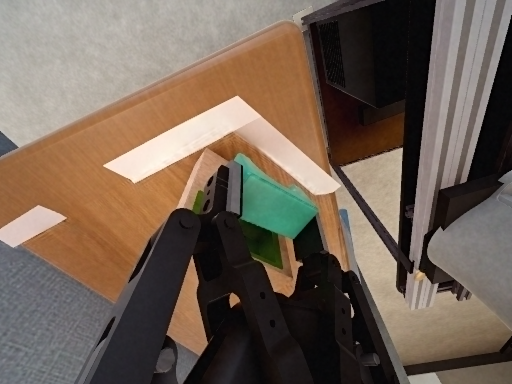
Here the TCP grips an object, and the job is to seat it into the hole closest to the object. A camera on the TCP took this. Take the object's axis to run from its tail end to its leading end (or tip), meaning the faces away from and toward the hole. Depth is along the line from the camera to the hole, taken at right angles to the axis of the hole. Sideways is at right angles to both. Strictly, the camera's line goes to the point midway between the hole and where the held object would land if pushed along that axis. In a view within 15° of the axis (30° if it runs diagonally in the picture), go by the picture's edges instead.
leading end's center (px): (255, 214)
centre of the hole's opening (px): (240, 229)
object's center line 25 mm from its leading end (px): (276, 186)
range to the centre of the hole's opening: 15.1 cm
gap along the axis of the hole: 0.0148 m
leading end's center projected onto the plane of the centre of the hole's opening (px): (242, 226)
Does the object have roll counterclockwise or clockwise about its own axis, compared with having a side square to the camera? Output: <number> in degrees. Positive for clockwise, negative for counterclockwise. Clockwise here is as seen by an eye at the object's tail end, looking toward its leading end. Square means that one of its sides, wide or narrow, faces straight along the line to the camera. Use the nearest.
-35
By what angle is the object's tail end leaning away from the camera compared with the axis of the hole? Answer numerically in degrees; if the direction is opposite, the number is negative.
8
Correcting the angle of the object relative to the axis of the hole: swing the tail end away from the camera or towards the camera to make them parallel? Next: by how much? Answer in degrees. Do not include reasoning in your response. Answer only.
towards, 8 deg
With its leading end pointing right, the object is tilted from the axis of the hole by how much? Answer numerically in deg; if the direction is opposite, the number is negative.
6
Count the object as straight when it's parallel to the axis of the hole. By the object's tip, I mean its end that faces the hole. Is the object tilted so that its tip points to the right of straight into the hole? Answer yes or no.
yes
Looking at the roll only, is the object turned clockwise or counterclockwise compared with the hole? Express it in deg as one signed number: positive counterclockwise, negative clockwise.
9
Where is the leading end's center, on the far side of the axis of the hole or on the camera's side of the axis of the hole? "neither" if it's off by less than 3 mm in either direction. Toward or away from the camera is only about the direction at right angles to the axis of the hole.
far side
